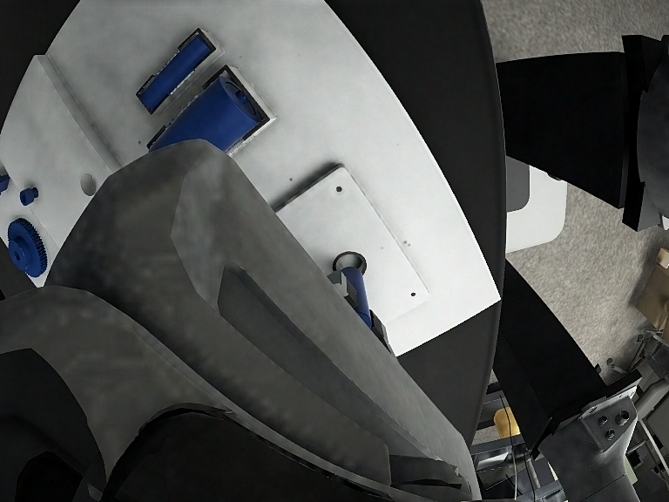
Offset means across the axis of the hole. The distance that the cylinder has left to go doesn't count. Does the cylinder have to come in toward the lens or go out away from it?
in
